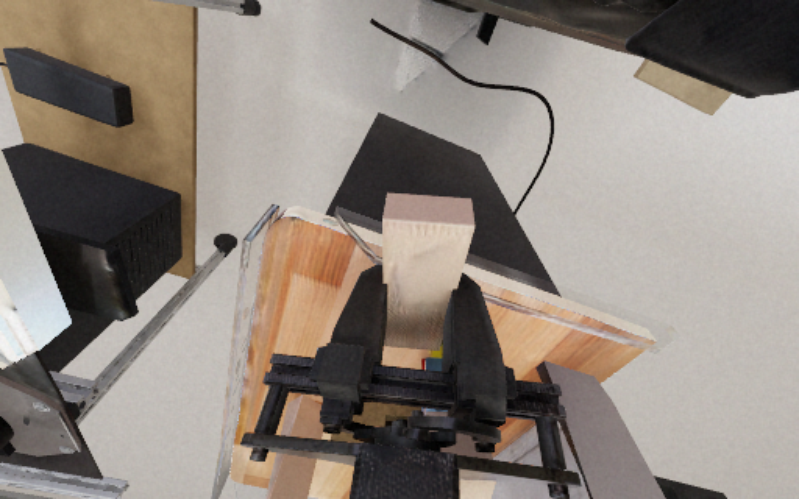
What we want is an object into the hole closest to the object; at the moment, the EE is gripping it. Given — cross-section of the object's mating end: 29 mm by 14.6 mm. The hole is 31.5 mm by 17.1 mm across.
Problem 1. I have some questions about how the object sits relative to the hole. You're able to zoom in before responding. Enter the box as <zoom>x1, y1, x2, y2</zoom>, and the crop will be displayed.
<zoom>190, 90, 590, 490</zoom>
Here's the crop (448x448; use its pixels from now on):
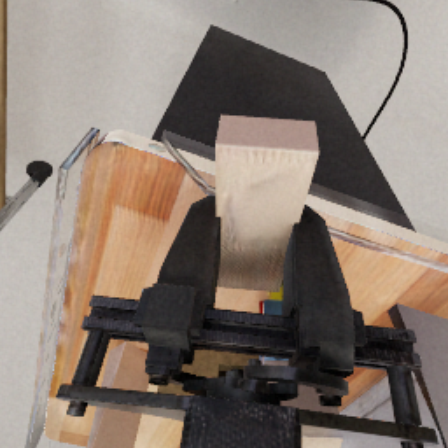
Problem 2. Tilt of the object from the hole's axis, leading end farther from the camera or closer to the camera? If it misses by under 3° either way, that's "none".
none
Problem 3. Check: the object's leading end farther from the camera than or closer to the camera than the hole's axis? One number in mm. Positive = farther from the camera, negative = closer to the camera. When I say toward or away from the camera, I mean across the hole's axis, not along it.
+21.9
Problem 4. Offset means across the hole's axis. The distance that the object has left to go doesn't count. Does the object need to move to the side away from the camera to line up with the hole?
No
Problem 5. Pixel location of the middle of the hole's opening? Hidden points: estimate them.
[242, 380]
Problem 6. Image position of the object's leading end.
[248, 276]
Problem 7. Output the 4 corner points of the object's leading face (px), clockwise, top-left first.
[220, 260], [278, 265], [278, 293], [217, 288]
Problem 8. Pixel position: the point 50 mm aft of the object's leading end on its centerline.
[256, 213]
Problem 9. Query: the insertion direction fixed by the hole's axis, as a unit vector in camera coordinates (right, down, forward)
[-0.01, 0.70, 0.71]
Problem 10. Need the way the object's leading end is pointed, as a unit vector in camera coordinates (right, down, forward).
[-0.02, 0.68, 0.73]
